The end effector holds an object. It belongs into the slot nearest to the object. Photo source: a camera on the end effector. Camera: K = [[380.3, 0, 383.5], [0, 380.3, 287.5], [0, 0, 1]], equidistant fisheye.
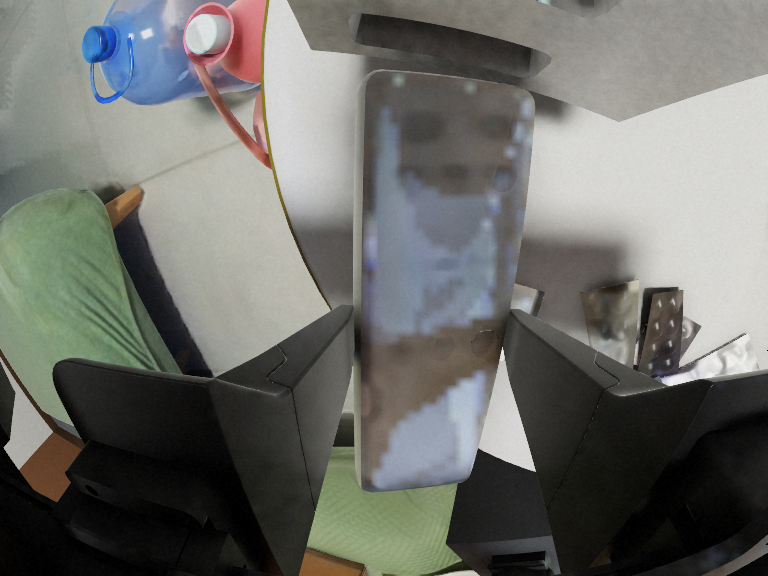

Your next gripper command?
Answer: Tilt the object's rear end 6 degrees left and 13 degrees to the near side, pivoting on its leading end. Roll it 11 degrees counterclockwise, as seen from its rear end. Shift the object 1.2 mm left and 10.2 mm to the near side. Then guide it straight in.

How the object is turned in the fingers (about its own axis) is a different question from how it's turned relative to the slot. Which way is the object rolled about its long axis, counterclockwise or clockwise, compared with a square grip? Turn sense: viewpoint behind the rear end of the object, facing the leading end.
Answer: clockwise

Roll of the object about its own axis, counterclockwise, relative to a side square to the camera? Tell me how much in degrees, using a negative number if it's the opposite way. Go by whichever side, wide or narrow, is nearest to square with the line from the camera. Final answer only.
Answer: -18

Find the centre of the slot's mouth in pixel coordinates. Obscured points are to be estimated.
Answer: (448, 44)

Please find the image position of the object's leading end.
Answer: (448, 78)

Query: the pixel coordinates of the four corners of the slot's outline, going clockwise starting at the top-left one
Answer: (345, 11), (557, 56), (530, 80), (352, 44)

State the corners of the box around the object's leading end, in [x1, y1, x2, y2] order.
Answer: [362, 66, 534, 91]

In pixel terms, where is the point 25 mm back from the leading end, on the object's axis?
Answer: (443, 176)

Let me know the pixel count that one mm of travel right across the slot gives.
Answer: 4.5

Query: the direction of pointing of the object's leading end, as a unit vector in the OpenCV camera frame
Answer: [0.04, -0.92, -0.39]

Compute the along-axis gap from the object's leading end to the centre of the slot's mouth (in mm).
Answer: 4.4

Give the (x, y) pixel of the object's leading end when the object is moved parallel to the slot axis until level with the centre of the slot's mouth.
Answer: (451, 62)

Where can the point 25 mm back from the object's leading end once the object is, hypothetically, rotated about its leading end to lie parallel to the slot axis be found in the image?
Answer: (432, 174)
